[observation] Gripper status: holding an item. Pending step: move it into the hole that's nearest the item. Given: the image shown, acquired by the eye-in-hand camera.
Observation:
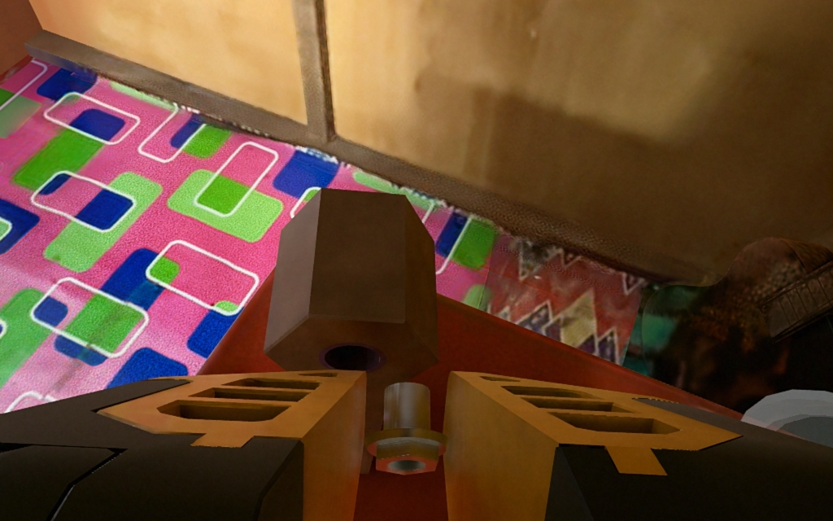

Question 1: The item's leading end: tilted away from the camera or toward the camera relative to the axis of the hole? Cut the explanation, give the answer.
toward
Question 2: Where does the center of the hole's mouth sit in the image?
(352, 358)
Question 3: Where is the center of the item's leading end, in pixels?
(407, 391)
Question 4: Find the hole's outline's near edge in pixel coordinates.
(351, 345)
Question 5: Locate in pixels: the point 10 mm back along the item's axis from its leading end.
(406, 447)
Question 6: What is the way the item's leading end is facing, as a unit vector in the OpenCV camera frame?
[0.00, -0.84, 0.55]
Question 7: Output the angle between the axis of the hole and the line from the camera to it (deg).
62.5°
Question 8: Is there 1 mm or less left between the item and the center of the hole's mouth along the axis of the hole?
no
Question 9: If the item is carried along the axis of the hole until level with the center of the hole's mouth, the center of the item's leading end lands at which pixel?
(407, 359)
